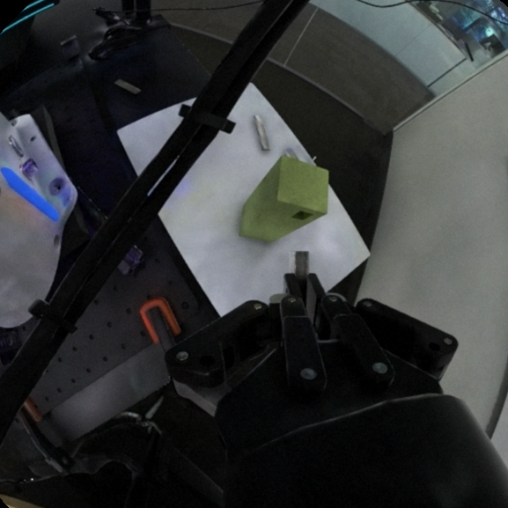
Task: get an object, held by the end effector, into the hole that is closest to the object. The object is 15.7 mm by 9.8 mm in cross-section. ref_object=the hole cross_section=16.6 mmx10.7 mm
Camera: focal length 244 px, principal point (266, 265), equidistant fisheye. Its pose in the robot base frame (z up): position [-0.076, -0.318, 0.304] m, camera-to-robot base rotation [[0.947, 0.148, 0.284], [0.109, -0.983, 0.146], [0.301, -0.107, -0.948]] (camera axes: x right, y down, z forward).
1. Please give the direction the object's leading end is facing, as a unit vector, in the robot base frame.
[-0.15, 0.98, 0.13]
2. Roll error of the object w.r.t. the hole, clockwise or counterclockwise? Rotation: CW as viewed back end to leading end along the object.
Counterclockwise
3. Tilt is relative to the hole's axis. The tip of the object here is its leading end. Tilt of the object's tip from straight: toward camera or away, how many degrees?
Toward, 10.4°
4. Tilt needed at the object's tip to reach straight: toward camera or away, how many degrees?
Away, 10.4°
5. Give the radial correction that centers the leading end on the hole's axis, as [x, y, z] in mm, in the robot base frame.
[0.0, 0.0, 0.1]
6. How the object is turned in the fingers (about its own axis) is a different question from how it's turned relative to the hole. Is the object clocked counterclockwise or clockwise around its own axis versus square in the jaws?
Clockwise
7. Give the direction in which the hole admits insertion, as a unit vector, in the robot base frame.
[0.00, 1.00, 0.00]
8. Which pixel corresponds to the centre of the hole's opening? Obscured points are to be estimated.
(301, 215)
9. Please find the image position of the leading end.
(299, 251)
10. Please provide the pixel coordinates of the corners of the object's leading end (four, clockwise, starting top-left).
(289, 251), (295, 250), (309, 250), (302, 251)
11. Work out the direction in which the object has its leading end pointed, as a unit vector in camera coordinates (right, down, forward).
[0.01, -1.00, -0.02]
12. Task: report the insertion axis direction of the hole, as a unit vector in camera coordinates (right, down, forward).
[0.11, -0.98, 0.15]
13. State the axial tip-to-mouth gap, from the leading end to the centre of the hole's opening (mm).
26.5 mm
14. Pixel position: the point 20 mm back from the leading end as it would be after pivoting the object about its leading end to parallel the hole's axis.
(296, 279)
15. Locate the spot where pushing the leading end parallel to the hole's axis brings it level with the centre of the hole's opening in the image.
(301, 215)
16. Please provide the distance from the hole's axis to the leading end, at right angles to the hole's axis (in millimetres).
0.1 mm
